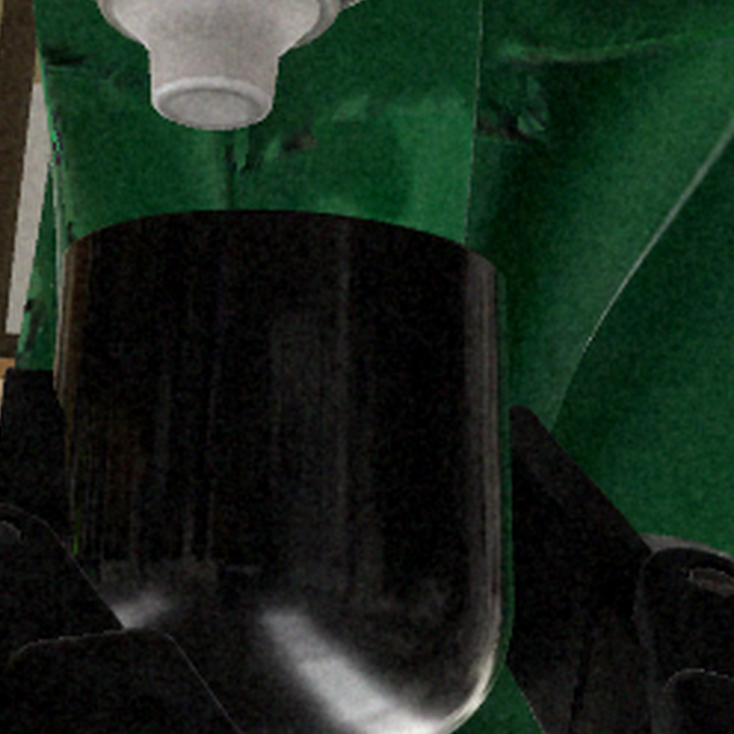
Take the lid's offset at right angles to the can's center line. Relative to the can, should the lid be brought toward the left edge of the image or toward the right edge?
It should be brought toward the left edge.

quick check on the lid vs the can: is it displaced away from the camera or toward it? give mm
away from the camera, 2.4 mm
